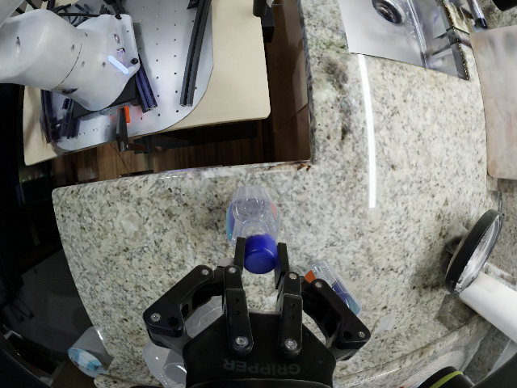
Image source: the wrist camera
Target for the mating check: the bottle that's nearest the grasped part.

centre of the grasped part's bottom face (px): [259, 245]
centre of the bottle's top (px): [254, 240]
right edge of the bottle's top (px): [267, 239]
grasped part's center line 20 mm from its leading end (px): [259, 260]
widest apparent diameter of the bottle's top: 27 px
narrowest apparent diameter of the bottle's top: 25 px
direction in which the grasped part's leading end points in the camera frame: [0.00, -0.42, 0.91]
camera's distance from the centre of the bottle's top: 21.7 cm
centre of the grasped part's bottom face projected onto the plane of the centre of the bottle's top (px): [258, 240]
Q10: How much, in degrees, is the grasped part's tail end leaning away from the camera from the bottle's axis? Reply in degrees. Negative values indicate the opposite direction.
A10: 15
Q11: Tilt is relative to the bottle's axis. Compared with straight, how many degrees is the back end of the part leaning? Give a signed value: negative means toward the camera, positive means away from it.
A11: +15°
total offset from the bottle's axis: 4 mm
